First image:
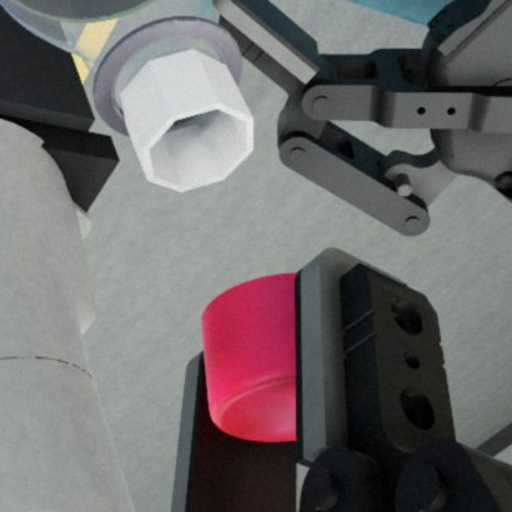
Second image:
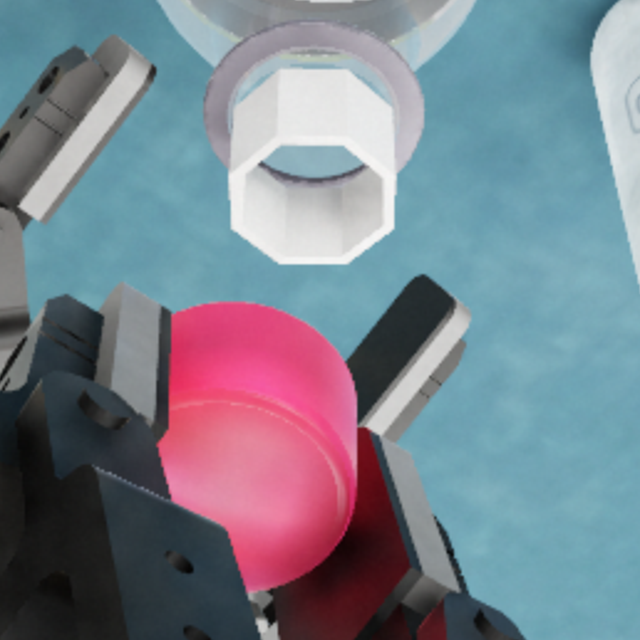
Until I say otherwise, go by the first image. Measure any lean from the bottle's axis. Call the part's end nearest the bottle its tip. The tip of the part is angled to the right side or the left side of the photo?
It is angled to the right side.
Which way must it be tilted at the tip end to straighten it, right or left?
left
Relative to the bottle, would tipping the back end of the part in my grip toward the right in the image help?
Yes
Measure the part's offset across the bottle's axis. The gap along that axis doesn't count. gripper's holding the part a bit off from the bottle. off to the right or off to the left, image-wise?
to the right
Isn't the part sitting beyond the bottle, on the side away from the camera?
Yes
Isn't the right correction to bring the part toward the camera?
Yes
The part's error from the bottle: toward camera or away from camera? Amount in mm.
Away from camera, 10 mm.
